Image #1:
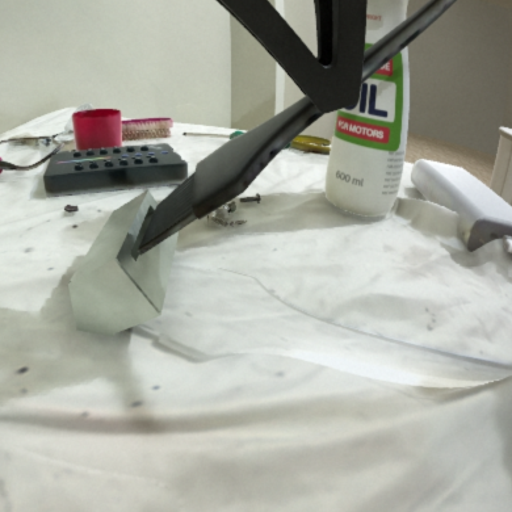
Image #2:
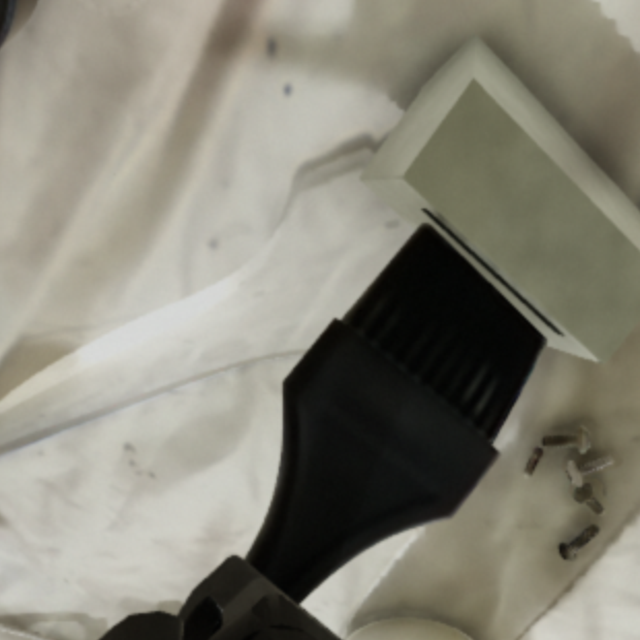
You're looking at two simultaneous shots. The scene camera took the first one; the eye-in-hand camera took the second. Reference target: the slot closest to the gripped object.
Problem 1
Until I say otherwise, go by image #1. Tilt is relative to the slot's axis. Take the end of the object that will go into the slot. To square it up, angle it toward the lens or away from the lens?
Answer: Toward the lens
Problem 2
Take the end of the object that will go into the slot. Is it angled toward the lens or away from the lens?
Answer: Away from the lens
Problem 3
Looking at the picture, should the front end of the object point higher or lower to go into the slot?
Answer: higher
